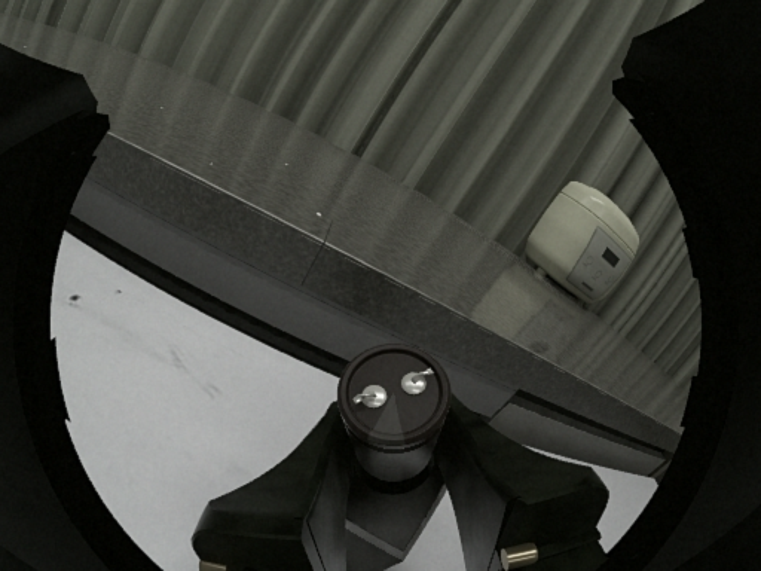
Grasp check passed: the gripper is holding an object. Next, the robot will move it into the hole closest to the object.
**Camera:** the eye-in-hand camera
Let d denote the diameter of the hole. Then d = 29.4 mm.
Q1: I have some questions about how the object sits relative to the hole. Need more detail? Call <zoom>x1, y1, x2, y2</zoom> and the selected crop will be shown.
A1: <zoom>270, 300, 490, 520</zoom>
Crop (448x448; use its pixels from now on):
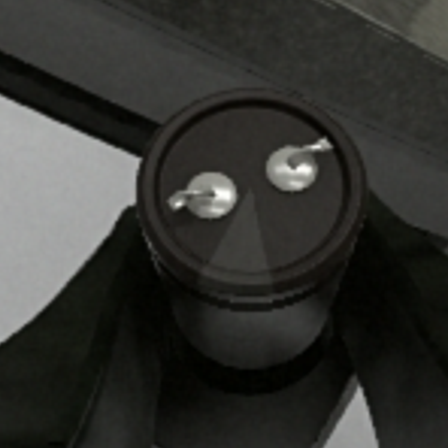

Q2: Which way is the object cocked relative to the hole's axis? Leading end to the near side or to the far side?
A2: far side

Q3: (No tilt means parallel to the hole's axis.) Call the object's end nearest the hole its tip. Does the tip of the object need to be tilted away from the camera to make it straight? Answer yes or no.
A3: no

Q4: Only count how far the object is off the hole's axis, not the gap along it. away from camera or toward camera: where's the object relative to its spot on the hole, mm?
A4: away from camera, 4.0 mm

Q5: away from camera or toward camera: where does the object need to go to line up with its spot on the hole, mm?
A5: toward camera, 4.0 mm

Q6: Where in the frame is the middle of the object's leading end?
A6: (251, 295)

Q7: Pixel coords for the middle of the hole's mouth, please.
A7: (251, 320)

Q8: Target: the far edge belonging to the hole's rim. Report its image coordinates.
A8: (246, 251)

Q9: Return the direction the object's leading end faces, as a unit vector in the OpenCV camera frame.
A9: [0.03, 0.67, 0.74]

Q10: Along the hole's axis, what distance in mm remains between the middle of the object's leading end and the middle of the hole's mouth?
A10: 2.5 mm

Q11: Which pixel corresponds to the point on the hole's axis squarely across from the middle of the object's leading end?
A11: (250, 314)

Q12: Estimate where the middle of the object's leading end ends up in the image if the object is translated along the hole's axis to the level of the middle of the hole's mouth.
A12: (251, 300)

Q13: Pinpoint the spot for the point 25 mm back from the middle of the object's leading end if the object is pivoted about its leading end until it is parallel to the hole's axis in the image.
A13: (246, 227)
